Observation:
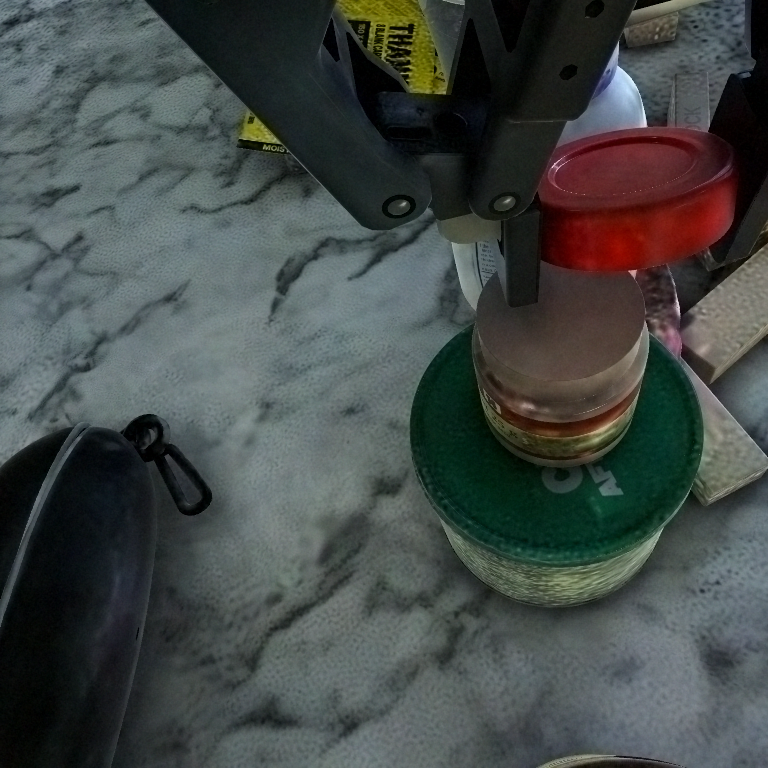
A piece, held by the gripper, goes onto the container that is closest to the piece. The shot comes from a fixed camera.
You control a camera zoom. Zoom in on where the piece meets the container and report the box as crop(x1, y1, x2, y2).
crop(290, 80, 730, 520)
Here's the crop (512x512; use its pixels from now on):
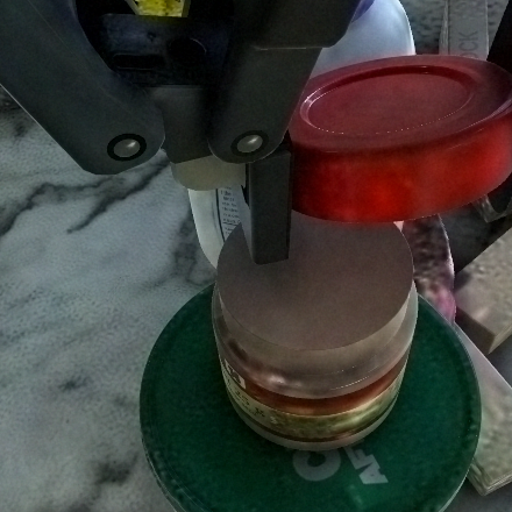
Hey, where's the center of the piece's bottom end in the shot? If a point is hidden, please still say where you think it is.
x=387, y=165
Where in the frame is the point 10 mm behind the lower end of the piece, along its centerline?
x=385, y=115
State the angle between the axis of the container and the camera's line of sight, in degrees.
34°
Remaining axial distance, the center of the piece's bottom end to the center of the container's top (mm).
17.9 mm
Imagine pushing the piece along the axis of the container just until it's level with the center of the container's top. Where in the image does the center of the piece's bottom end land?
x=379, y=223
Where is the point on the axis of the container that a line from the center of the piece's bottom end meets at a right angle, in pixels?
x=313, y=212
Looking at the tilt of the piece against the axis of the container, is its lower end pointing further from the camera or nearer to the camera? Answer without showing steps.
nearer
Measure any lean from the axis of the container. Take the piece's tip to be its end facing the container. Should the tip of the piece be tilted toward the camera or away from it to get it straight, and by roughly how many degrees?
Away from the camera, 23°
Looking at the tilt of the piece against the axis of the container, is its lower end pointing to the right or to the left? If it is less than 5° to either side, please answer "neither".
right
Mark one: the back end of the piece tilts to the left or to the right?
left
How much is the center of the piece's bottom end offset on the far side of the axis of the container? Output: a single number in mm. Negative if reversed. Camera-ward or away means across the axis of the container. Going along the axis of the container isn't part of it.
11.6
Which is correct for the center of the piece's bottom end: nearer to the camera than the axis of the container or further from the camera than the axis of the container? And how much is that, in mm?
further, 11.6 mm
